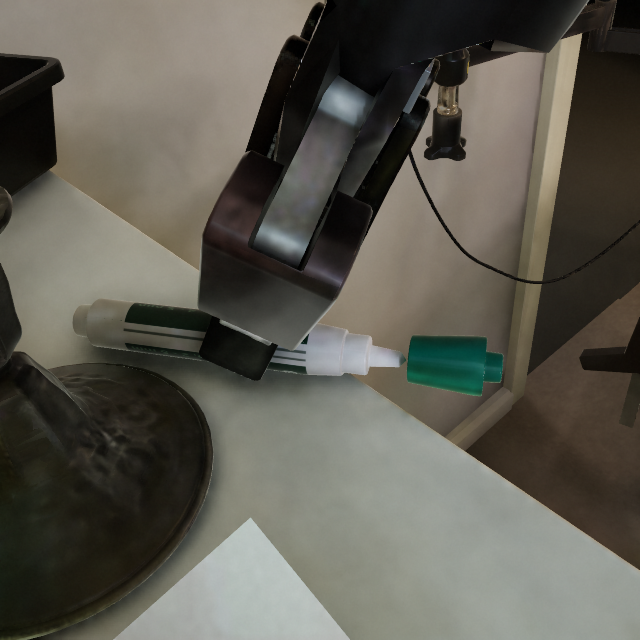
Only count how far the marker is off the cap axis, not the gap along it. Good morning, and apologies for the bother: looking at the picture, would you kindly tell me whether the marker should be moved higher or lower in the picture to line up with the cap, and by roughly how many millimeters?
Higher, by 0.6 mm
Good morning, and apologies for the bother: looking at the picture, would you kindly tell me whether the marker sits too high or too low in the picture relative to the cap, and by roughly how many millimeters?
Too low, by 0.6 mm
